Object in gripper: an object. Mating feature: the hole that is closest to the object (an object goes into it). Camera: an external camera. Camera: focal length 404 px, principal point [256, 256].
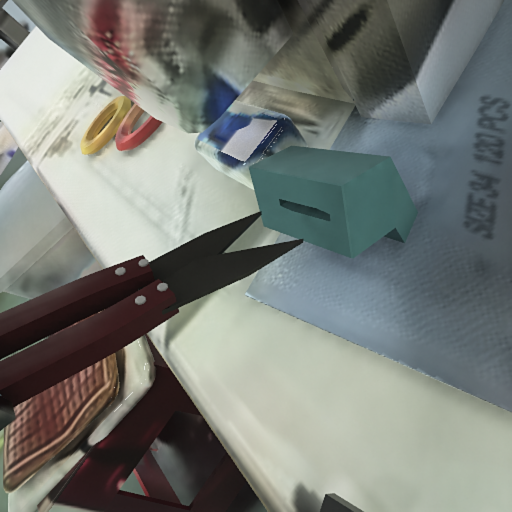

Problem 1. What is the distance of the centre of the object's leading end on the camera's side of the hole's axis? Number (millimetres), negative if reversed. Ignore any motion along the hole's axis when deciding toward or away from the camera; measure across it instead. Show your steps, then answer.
Leading end at [281, 225], hole at [303, 209]
Gap along the axis ≈ 13.7 mm
Pushed straight in, it lands at [310, 208]
Its miss has a component of 6.9 px closer to the camera
Scale that way ≈ 1.69 px/mm
Offset = 6.9 / 1.69 = 4.1 mm
Answer: +4.1
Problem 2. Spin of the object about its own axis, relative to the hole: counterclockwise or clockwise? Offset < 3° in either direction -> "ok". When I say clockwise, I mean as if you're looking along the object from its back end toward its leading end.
Clockwise
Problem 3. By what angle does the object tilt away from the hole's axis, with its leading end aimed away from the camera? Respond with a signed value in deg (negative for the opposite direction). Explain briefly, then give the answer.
Leading end at [281, 225]
50 mm back along its center line: [140, 294]
If it were straight, that would be at [148, 306]
The difference has a component of 0.7 px farther from the camera
At about 0.63 px/mm, that's 0.7 / 0.63 = 1.1 mm
Its back end leans asin(1.1 / 50) = 1° that way, so its leading end points closer to the camera
Answer: -1
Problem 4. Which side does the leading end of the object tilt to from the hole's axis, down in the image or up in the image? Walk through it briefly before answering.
Leading end at [281, 225]
50 mm back along its center line: [140, 294]
If it were straight, that would be at [148, 306]
The difference has a component of 14.2 px up in the image
At about 3.62 px/mm, that's 14.2 / 3.62 = 3.9 mm
Its back end leans asin(3.9 / 50) = 4° that way, so its leading end points down in the image
Answer: Down
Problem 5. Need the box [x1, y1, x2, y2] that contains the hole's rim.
[279, 199, 330, 220]
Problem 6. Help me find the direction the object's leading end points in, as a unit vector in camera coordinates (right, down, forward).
[0.81, -0.41, 0.42]
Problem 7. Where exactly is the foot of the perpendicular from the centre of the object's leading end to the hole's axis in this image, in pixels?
[274, 226]
